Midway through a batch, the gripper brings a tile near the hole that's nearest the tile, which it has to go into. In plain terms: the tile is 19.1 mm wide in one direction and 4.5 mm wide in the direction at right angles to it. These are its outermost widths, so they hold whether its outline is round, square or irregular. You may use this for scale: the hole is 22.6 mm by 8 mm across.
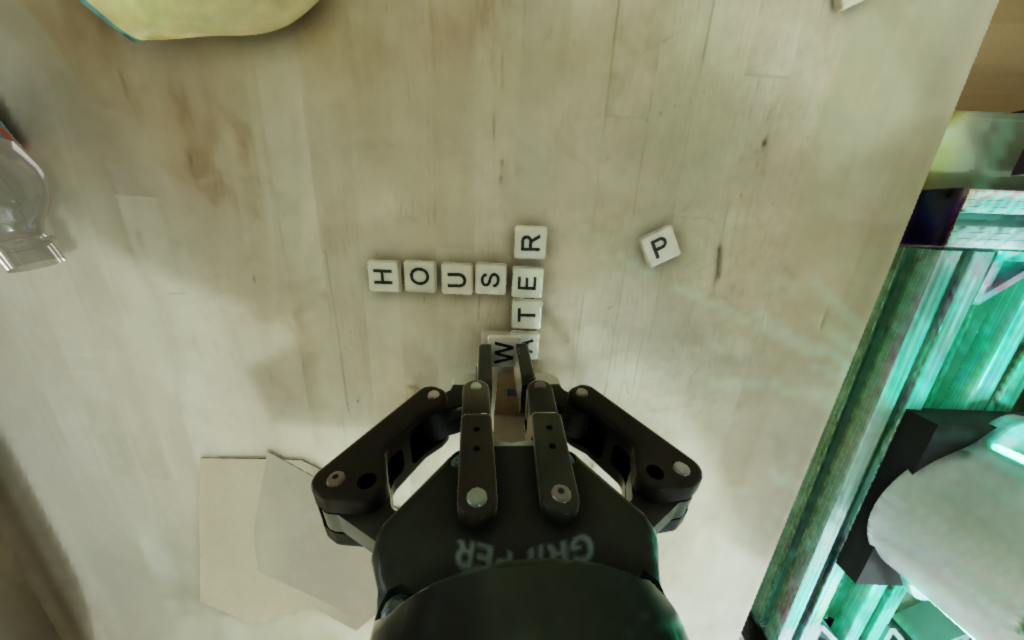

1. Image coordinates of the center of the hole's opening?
(524, 393)
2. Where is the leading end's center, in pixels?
(503, 365)
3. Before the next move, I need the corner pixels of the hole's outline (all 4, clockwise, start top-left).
(506, 389), (542, 390), (543, 397), (506, 395)
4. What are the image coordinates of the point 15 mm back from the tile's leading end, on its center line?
(504, 342)
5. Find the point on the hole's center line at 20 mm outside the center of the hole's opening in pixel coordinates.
(526, 363)
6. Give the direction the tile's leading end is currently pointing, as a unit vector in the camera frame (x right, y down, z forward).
[-0.04, 0.94, 0.34]
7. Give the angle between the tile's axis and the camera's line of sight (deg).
62°
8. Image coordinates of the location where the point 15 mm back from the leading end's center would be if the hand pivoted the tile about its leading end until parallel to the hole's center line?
(504, 342)
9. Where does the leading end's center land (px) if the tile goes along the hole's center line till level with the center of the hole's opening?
(502, 390)
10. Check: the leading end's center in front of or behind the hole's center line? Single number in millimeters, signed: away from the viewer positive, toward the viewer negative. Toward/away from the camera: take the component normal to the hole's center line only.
2
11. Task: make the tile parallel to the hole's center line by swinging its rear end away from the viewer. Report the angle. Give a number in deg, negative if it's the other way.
2
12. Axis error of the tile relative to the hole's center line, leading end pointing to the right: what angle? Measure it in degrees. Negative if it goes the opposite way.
0
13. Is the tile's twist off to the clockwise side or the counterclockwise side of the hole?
counterclockwise
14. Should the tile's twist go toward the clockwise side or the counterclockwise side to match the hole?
clockwise
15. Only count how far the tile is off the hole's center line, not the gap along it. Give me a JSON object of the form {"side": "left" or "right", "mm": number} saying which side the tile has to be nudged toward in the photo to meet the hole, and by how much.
{"side": "right", "mm": 14}
